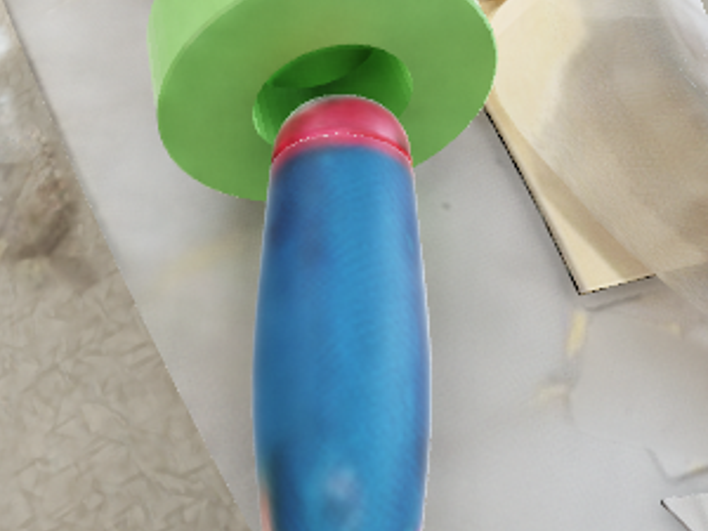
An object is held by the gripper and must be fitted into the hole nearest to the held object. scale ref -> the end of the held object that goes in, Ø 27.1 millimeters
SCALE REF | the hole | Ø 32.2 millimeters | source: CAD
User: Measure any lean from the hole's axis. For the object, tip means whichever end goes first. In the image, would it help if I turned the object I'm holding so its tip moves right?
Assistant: No
